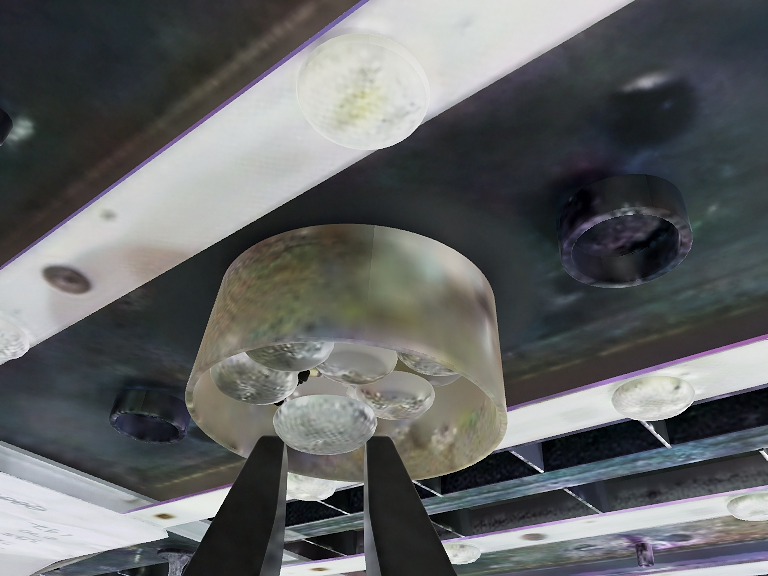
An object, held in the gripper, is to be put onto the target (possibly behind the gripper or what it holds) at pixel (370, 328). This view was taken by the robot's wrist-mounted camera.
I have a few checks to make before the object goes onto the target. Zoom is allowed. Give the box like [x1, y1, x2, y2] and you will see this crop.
[230, 260, 490, 520]
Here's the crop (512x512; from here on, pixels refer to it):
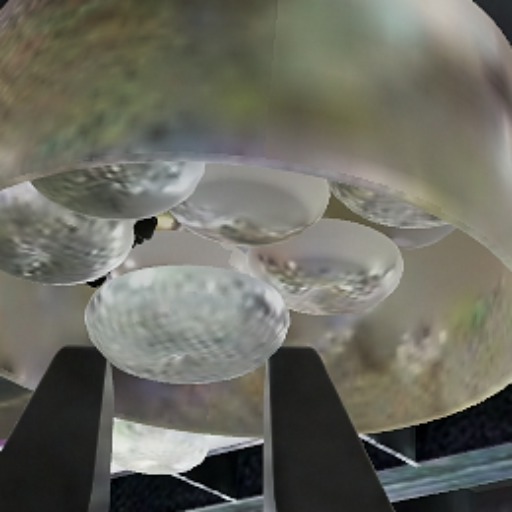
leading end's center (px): (188, 310)
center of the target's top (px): (275, 135)
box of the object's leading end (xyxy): [86, 263, 289, 351]
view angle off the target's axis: 57 degrees
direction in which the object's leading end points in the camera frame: [-0.02, -0.81, 0.59]
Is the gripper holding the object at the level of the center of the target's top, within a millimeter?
no
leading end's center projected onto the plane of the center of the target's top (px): (207, 159)
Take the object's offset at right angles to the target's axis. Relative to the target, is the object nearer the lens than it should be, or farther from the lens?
Farther
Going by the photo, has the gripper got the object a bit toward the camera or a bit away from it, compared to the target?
A bit away from the camera, 4.7 mm.
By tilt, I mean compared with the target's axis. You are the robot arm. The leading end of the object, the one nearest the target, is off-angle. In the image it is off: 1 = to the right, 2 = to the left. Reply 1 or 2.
2
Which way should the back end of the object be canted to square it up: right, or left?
It should be canted left.
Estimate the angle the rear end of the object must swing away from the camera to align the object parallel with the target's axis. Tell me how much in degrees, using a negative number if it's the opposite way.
0
